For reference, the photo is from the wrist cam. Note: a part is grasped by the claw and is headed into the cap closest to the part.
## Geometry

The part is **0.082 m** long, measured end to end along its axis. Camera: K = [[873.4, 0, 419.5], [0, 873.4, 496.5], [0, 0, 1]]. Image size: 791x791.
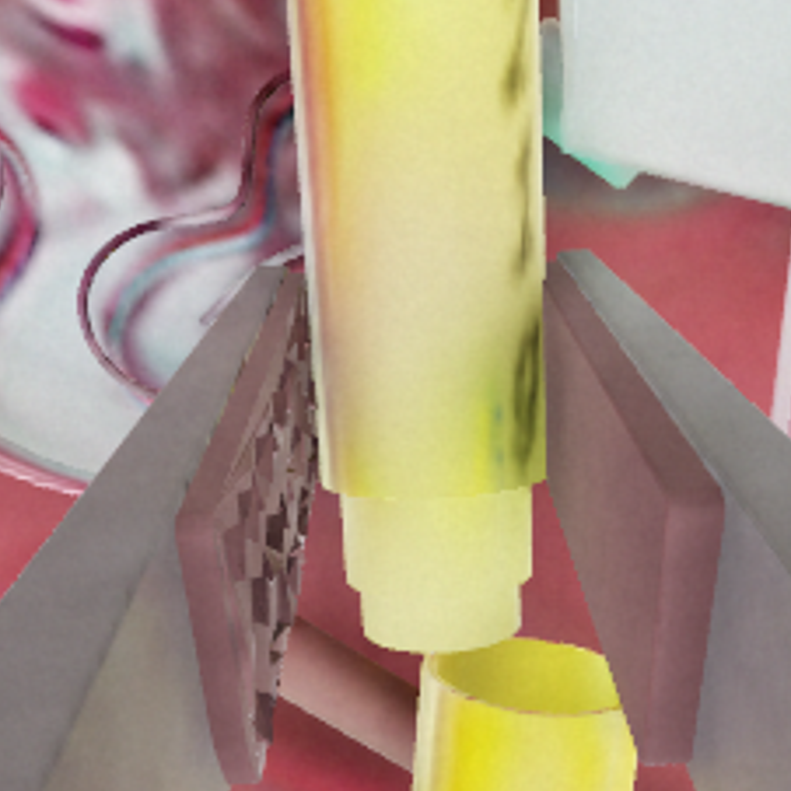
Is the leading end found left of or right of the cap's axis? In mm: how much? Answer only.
Left, 10.4 mm
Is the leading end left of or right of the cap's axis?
Left
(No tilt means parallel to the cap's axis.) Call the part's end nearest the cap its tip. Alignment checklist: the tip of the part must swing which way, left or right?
left
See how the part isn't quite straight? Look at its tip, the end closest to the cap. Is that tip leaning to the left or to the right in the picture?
Right
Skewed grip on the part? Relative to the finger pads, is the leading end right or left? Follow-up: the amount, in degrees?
0°
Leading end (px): (441, 624)
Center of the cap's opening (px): (532, 673)
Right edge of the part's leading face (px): (520, 623)
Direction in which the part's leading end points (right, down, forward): [0.05, 0.98, 0.19]
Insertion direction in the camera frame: [-0.07, 0.98, 0.17]
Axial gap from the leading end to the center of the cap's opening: 4.5 mm
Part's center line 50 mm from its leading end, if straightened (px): (480, 146)
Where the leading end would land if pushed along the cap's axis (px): (438, 663)
